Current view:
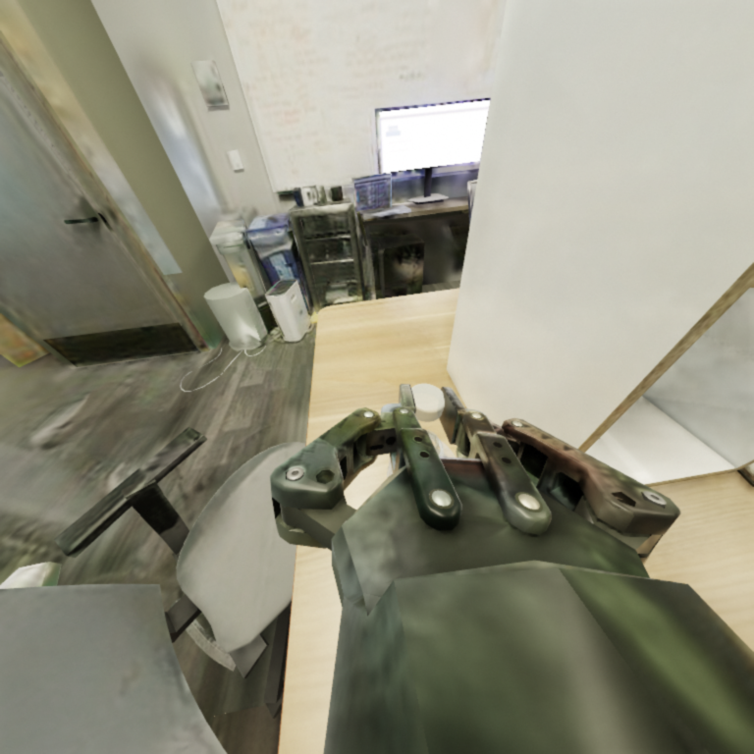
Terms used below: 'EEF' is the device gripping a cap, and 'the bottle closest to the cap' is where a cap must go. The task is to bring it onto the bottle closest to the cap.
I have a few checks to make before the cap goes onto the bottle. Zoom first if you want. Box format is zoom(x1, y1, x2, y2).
zoom(360, 380, 460, 480)
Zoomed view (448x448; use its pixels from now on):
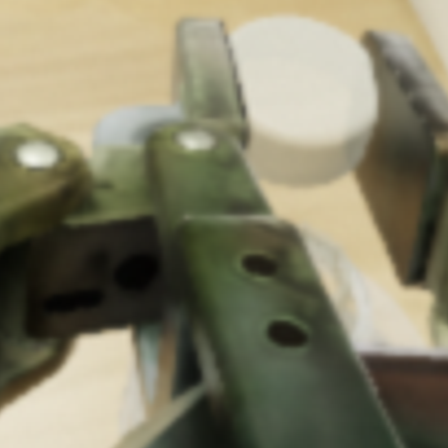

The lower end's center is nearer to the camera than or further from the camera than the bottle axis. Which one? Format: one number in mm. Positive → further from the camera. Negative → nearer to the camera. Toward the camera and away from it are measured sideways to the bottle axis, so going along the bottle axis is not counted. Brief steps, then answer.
Lower end at (286, 119), bottle at (294, 268)
Gap along the axis ≈ 35.8 mm
Pushed straight on, it lands at (274, 249)
Its miss has a component of 15.3 px further from the camera
Scale that way ≈ 4.85 px/mm
Offset = 15.3 / 4.85 = 3.2 mm
So: 3.2

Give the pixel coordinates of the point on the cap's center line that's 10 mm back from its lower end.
(298, 78)

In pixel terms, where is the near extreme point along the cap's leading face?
(278, 185)

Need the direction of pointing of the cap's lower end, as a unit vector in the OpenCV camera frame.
[-0.04, 0.71, 0.70]

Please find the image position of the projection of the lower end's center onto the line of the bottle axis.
(309, 138)

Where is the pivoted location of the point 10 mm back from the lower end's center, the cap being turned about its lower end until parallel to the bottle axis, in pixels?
(290, 76)
